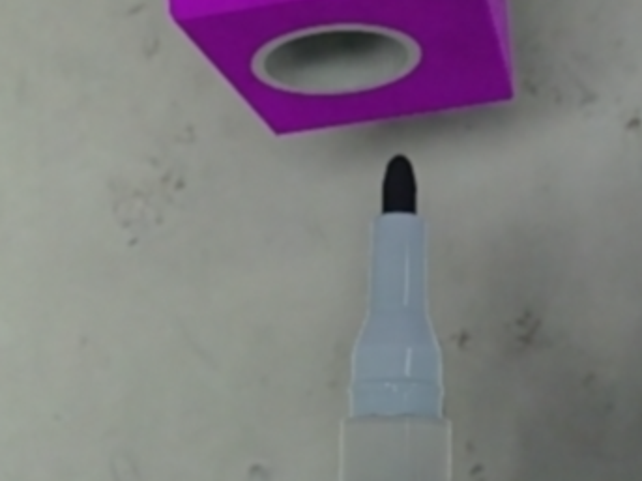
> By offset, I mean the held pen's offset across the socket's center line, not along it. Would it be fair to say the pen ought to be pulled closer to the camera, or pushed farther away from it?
pulled
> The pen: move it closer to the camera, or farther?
Closer
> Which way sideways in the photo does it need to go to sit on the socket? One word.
left
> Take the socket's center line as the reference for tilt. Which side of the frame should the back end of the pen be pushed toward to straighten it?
Right
